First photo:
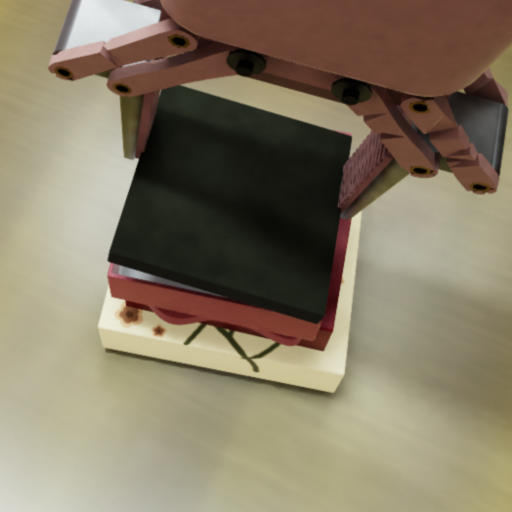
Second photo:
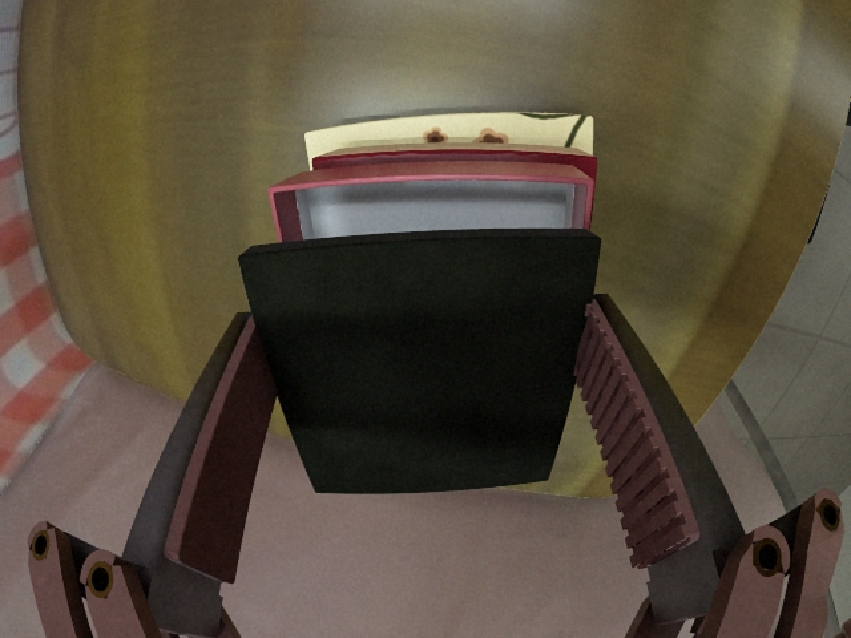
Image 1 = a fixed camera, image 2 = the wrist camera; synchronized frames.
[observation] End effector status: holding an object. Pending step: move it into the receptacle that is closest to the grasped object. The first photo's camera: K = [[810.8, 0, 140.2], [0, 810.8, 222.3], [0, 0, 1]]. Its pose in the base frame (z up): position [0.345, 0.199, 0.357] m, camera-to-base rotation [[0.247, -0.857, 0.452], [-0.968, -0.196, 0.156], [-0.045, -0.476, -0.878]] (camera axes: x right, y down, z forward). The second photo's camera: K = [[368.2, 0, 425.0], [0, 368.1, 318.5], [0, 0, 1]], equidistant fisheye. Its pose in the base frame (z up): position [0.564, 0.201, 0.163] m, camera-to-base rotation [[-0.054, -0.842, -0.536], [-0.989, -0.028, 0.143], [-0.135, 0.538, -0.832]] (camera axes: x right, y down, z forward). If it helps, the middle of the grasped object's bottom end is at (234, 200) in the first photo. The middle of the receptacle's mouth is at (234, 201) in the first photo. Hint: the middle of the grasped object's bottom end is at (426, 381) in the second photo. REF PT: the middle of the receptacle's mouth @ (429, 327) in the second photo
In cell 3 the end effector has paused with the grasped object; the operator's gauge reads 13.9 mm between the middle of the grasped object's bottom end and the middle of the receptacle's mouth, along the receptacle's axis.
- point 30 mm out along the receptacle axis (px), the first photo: (238, 160)
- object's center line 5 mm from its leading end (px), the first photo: (237, 193)
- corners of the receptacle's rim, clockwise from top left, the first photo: (161, 101), (348, 135), (319, 317), (110, 273)
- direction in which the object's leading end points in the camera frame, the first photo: [-0.14, 0.49, 0.86]
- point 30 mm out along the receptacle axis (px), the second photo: (411, 404)
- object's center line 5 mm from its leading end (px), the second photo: (427, 393)
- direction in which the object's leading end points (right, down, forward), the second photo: [-0.03, -0.48, 0.88]
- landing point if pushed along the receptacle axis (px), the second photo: (432, 349)
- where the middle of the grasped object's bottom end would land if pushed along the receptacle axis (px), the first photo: (232, 218)
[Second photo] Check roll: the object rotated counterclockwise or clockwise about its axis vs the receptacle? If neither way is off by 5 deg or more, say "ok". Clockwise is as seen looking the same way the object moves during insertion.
ok
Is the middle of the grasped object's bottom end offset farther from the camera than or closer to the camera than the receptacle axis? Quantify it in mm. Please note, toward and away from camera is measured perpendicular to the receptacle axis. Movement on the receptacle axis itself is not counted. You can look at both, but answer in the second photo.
farther, 7 mm
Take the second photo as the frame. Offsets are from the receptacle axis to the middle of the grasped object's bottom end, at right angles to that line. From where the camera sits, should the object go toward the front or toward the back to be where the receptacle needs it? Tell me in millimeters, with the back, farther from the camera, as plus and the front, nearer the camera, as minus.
-7 mm
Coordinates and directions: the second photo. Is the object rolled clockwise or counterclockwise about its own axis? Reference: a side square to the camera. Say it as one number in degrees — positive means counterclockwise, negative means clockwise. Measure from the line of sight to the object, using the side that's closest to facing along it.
0
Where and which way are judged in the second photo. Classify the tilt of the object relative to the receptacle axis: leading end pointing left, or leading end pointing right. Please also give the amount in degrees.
left, 9 deg
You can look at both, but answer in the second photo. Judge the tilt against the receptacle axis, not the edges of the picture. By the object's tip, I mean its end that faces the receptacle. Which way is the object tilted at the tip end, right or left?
Left
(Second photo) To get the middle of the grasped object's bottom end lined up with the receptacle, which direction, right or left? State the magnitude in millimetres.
left, 2 mm
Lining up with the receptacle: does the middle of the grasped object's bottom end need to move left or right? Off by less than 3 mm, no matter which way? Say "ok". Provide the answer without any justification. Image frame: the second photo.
ok
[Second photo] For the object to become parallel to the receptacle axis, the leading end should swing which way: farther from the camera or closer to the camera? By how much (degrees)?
closer, 6 deg
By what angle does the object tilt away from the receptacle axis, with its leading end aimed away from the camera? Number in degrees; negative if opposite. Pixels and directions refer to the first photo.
-3
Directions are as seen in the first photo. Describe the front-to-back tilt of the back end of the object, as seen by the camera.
Leaning away from the camera
